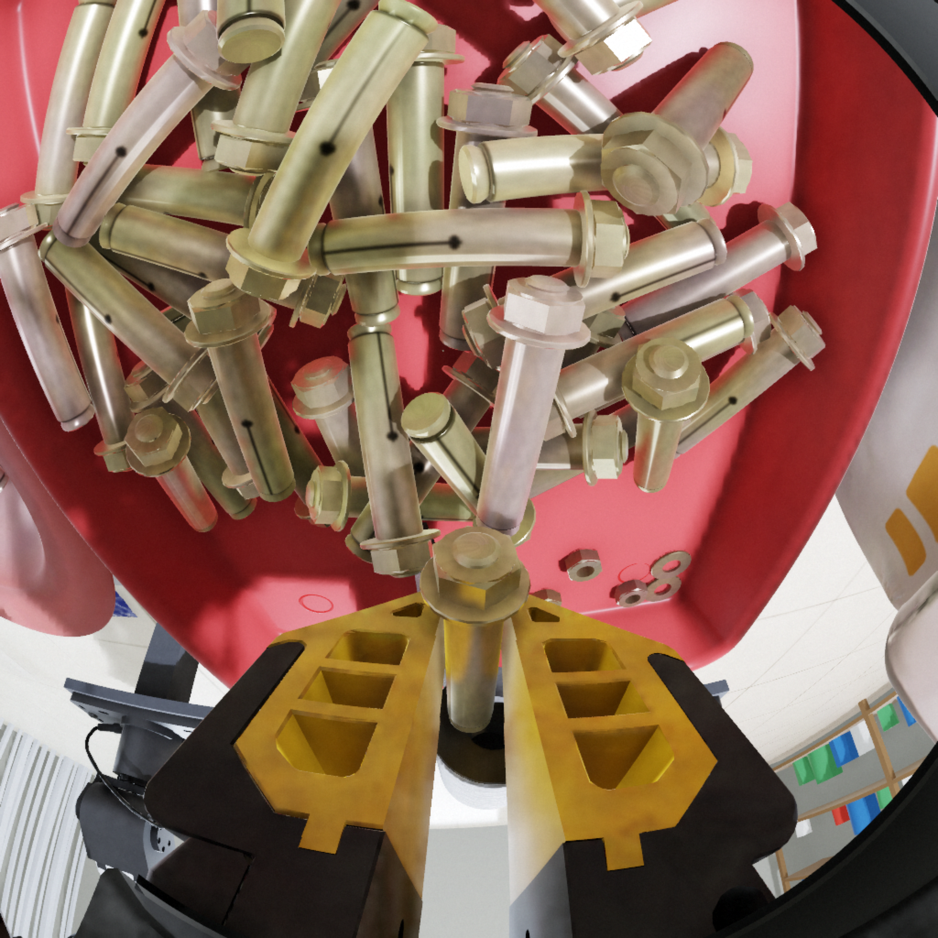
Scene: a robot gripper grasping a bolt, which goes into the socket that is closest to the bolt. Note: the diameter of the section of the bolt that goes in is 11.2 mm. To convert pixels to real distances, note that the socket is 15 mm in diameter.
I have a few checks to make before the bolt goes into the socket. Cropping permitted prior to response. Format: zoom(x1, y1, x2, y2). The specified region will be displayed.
zoom(400, 580, 610, 790)
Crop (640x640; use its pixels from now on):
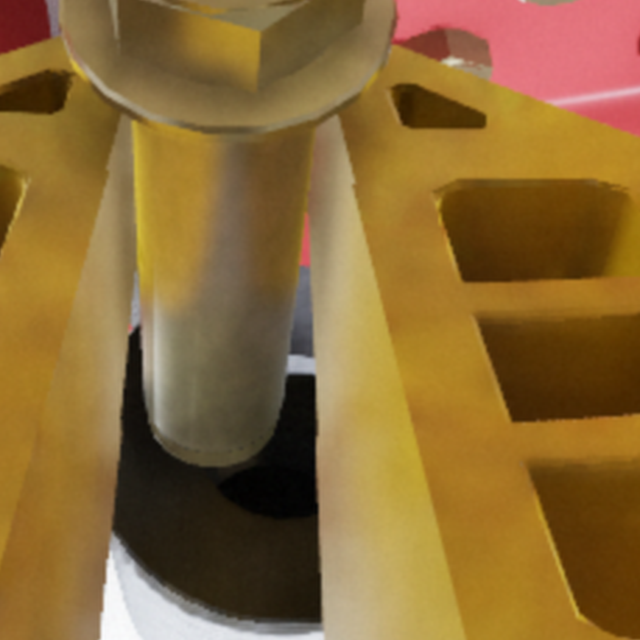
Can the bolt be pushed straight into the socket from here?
No. Tilt the bolt's tail end 8° toward the viewer, pivoting on its leading end. Shift the bolt 6 mm to the right. Then push it straight in.
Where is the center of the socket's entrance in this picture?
(286, 435)
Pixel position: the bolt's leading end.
(212, 413)
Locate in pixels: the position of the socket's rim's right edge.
(377, 440)
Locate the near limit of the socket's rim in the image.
(280, 519)
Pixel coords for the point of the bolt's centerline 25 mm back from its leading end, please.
(218, 258)
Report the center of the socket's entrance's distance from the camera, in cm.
12.4 cm
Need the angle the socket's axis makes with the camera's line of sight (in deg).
18
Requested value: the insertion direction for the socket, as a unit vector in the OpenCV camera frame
[0.00, 0.76, 0.66]
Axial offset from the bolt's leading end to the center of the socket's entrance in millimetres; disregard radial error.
1 mm
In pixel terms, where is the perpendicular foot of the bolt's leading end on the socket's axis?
(287, 432)
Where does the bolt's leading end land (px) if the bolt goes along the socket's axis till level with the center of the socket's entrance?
(212, 415)
